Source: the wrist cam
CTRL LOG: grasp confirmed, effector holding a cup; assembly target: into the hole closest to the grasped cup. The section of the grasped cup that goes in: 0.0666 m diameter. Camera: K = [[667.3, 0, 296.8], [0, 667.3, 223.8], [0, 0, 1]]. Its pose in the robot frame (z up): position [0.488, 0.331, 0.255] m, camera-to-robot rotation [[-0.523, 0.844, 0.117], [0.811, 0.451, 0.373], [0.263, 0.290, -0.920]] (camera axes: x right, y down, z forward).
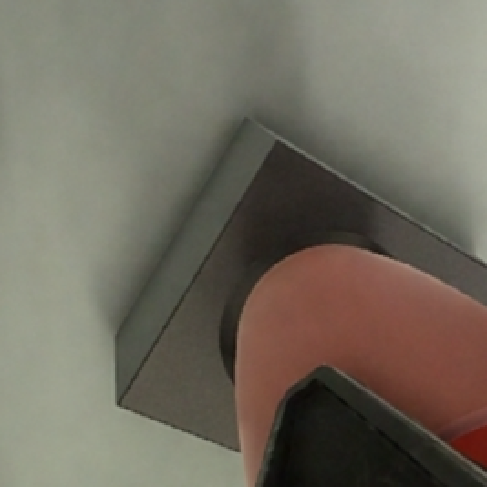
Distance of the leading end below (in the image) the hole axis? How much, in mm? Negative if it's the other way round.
-12.4

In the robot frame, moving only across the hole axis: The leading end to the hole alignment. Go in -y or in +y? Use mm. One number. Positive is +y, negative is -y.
+11.7

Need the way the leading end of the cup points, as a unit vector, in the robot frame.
[-0.01, -0.01, -1.00]

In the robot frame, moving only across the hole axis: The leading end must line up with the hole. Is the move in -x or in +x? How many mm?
+x, 7.1 mm

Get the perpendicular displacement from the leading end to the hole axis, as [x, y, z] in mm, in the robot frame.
[7.1, 11.7, 0.0]

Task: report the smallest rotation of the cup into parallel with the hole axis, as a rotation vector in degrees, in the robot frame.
[0, -1, 0]

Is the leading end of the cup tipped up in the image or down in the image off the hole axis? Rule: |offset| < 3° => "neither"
neither

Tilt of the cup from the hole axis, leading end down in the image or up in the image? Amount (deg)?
Up, 1°
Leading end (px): (322, 323)
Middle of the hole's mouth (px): (320, 328)
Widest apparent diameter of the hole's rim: 205 px
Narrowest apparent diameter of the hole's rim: 176 px
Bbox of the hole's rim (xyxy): [218, 230, 414, 418]
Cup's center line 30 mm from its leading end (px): (355, 372)
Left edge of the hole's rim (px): (218, 341)
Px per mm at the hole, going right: 2.8
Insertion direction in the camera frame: [-0.26, -0.29, 0.92]
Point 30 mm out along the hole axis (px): (349, 370)
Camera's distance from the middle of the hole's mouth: 23.7 cm
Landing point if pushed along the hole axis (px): (304, 297)
